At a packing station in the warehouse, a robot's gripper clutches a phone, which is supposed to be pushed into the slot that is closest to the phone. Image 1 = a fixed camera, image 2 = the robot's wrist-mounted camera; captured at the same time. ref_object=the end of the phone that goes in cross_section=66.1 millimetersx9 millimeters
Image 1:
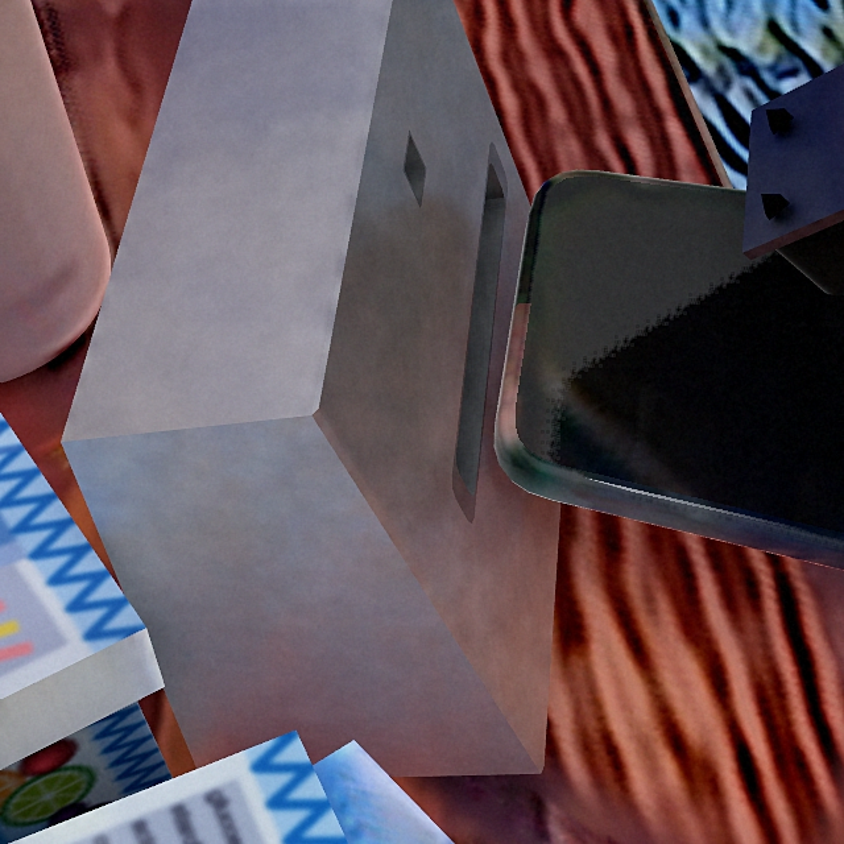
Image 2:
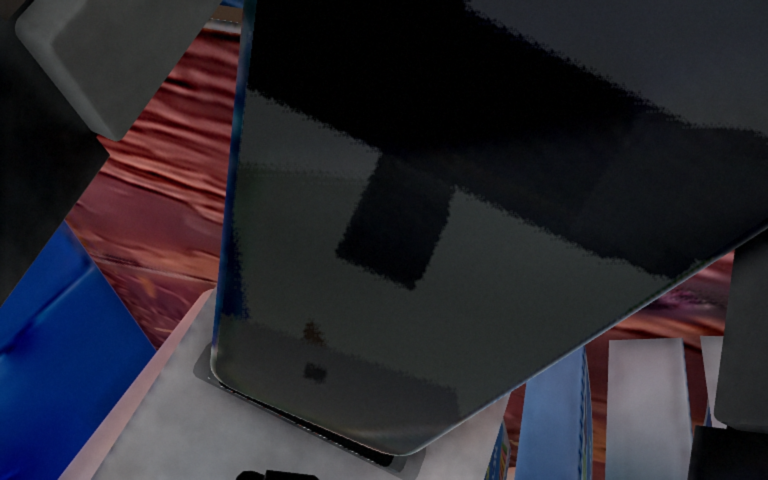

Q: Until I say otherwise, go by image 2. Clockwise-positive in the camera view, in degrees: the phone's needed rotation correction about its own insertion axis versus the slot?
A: 4°
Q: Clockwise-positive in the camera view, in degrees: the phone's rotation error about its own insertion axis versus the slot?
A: -4°
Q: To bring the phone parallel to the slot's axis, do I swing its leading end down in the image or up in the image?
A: up
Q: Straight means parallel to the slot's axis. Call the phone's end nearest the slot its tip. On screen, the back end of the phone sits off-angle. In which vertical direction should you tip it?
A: Down
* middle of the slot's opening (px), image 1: [482, 319]
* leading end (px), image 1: [512, 315]
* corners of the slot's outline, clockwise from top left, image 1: [489, 157], [505, 197], [474, 501], [454, 465]
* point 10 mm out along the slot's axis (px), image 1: [538, 312]
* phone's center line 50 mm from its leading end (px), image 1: [800, 366]
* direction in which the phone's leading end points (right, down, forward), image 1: [-0.98, -0.17, 0.01]
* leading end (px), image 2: [311, 410]
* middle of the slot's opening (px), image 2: [310, 410]
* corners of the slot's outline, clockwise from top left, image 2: [223, 346], [414, 441], [400, 475], [204, 378]
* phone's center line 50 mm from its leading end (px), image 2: [365, 325]
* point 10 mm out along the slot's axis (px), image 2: [311, 409]
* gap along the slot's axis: 5.3 mm
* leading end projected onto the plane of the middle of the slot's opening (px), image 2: [310, 410]
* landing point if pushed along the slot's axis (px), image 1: [482, 319]
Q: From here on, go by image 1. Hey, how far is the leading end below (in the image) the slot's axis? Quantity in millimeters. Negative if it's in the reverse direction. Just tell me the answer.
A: 0.1
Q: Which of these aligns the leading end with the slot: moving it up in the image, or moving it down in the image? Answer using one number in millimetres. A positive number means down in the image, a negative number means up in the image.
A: -0.1
